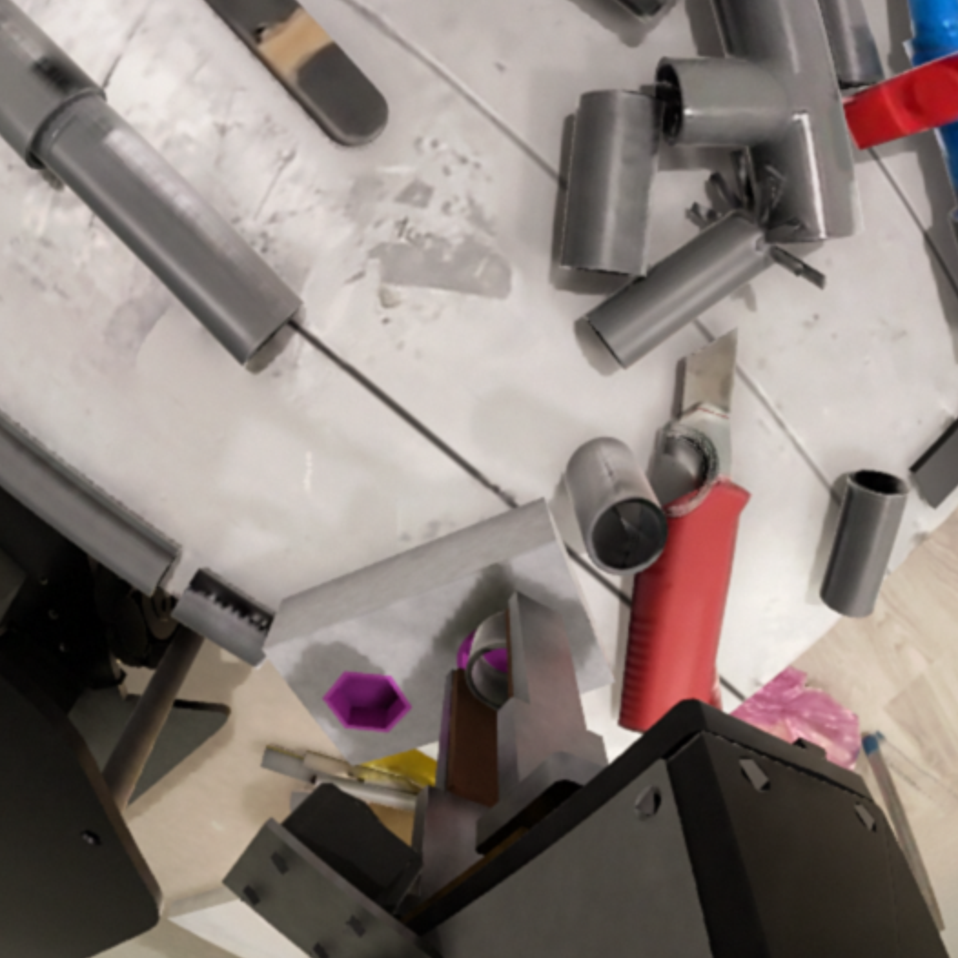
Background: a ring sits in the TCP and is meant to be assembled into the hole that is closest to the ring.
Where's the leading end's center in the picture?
(515, 644)
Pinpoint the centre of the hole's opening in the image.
(505, 657)
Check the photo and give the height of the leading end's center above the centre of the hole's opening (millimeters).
12.6 mm
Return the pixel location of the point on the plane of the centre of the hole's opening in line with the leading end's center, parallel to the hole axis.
(512, 621)
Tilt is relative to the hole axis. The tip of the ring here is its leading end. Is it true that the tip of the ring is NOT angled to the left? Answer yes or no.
yes
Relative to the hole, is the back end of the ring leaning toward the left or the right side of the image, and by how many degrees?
Toward the left side, 12 degrees
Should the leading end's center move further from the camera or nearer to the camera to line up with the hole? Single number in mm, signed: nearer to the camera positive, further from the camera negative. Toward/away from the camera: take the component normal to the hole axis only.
-14.4
